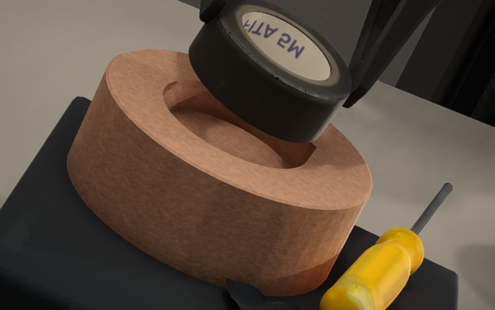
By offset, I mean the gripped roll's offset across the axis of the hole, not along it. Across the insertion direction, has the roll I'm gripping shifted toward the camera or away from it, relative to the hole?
It has shifted away from the camera.
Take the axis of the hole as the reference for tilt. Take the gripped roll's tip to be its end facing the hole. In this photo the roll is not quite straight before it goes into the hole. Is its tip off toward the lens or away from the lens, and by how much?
Away from the lens, 3°
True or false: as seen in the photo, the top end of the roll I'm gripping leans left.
False
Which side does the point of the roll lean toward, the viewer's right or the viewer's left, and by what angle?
The viewer's left, 9°
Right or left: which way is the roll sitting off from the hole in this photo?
right
